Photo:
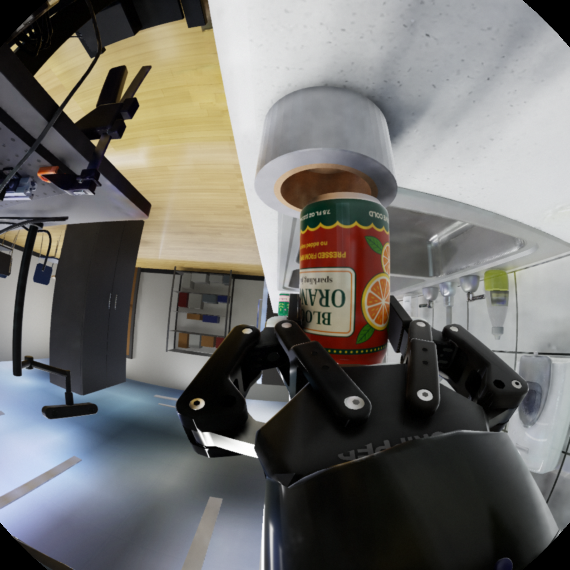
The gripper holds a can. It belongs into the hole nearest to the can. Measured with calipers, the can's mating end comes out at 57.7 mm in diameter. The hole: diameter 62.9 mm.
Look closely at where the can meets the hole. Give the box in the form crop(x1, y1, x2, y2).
crop(120, 110, 470, 460)
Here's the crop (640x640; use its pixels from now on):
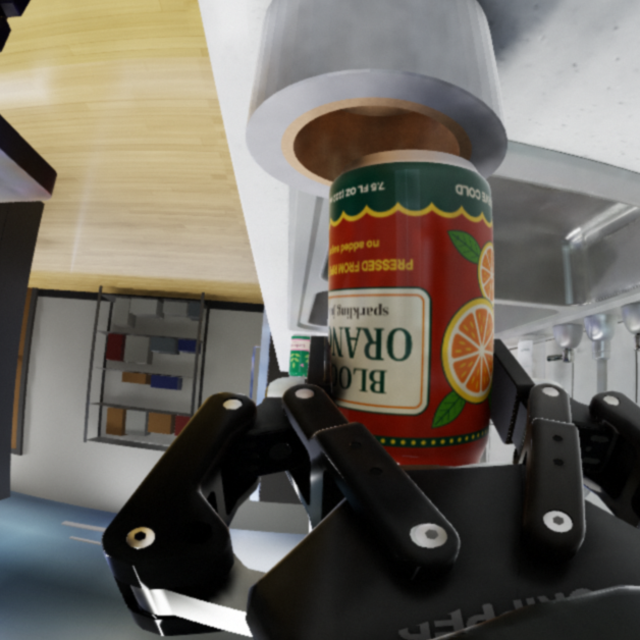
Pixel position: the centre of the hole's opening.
(376, 153)
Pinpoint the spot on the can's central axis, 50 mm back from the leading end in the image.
(411, 311)
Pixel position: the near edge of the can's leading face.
(412, 147)
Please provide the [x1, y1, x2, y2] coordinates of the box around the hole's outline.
[293, 105, 459, 189]
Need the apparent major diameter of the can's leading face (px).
136 px
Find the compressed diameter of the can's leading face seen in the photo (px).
43 px
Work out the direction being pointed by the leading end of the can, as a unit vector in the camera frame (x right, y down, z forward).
[0.02, -1.00, 0.00]
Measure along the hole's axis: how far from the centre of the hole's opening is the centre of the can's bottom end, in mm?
10 mm
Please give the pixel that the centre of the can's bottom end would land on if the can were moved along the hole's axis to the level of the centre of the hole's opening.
(408, 147)
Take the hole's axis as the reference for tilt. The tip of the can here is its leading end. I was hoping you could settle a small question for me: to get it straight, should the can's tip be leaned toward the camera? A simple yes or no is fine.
No
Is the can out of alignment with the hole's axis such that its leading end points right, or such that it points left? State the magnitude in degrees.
left, 1°
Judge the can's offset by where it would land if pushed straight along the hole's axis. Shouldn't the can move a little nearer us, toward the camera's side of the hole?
No
